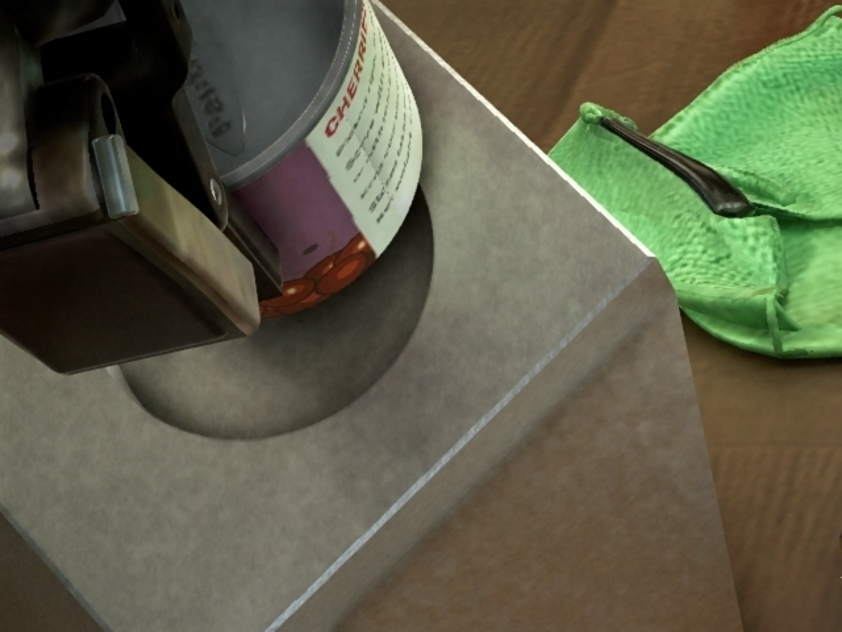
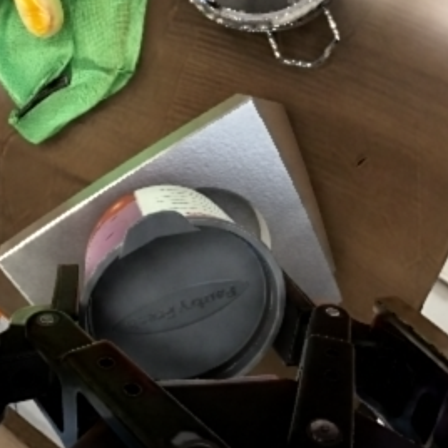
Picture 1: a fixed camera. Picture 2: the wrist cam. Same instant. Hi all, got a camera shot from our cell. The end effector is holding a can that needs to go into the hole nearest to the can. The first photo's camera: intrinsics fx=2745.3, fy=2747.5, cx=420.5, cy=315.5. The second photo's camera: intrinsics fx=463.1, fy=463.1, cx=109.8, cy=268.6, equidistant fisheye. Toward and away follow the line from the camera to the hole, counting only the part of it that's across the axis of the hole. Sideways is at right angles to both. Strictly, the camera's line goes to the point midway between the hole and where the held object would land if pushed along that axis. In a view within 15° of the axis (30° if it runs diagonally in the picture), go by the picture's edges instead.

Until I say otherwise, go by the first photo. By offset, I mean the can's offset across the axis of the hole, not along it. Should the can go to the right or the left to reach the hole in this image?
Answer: The left
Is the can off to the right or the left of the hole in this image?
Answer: The right
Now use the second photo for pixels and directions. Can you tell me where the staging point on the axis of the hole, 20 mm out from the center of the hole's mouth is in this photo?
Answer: (213, 282)
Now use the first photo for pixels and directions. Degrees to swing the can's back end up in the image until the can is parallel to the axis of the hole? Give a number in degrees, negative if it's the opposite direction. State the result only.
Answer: -1
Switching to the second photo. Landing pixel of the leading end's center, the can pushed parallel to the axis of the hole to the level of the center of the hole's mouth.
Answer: (159, 254)
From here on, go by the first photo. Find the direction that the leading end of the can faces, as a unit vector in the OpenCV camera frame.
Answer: [0.26, 0.35, 0.90]
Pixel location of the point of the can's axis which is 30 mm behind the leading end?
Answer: (201, 91)
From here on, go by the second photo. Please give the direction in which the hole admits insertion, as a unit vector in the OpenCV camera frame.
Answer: [-0.08, -0.42, 0.90]
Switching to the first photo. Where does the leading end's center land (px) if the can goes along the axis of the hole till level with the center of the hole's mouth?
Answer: (263, 168)
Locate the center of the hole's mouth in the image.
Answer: (255, 265)
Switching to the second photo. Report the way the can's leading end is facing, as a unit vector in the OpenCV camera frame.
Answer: [-0.05, -0.41, 0.91]
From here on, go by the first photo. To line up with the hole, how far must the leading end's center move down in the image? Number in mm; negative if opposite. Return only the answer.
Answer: 18.3
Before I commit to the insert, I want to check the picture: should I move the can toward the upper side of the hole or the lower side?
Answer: Move it toward the lower side in the picture.
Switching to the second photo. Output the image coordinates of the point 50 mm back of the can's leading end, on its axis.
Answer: (184, 319)
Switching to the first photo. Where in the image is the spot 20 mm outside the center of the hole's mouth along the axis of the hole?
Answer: (217, 224)
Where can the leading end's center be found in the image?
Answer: (258, 162)
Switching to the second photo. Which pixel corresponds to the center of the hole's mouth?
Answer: (200, 261)
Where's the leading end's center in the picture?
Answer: (160, 256)
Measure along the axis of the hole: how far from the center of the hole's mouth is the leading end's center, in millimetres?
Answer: 2.9 mm
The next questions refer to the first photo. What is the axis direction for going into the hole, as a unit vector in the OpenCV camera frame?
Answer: [0.27, 0.33, 0.91]
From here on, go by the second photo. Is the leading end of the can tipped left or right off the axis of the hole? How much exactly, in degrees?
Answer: Right, 1 deg
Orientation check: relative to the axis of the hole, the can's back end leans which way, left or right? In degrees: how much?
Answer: Left, 1 deg
